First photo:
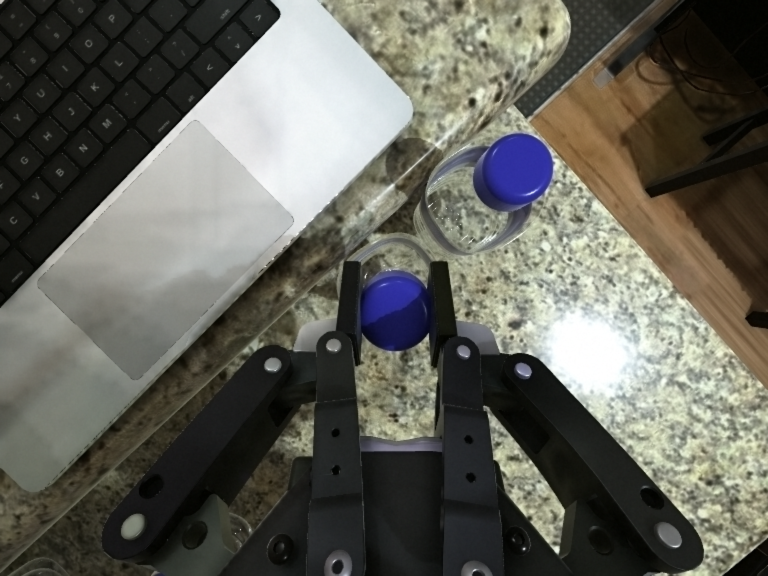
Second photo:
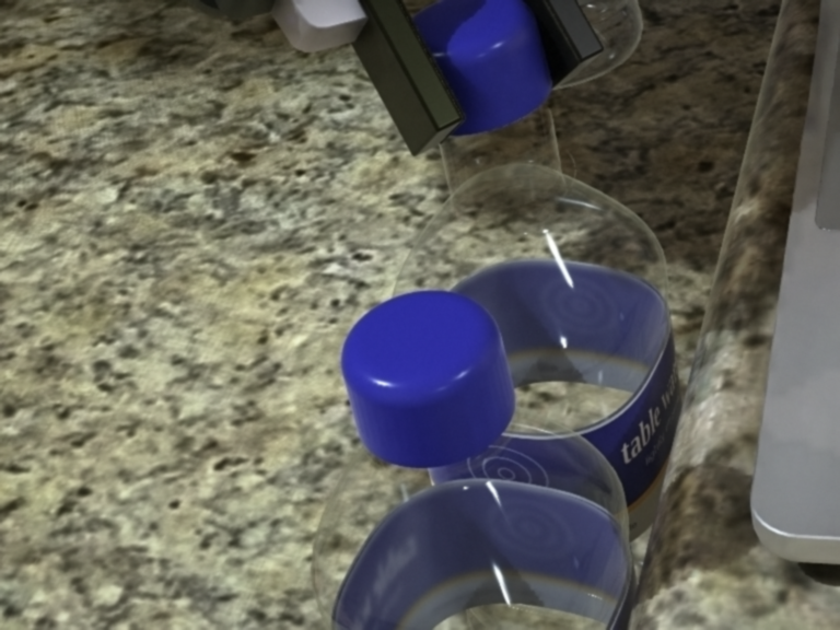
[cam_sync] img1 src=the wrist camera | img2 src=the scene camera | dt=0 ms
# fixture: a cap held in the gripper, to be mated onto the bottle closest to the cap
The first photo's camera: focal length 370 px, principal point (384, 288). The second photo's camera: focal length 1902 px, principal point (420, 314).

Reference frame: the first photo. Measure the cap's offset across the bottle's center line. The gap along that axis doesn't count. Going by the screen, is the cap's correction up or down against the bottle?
The correction is up on the screen.
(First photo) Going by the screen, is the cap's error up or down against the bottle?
The error is down on the screen.
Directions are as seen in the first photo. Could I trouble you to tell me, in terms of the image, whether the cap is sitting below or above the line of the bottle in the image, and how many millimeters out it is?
Below, 4.1 mm
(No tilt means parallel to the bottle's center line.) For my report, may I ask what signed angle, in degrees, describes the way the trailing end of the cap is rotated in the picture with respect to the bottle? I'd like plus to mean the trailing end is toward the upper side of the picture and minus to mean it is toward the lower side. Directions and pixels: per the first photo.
-7.9°
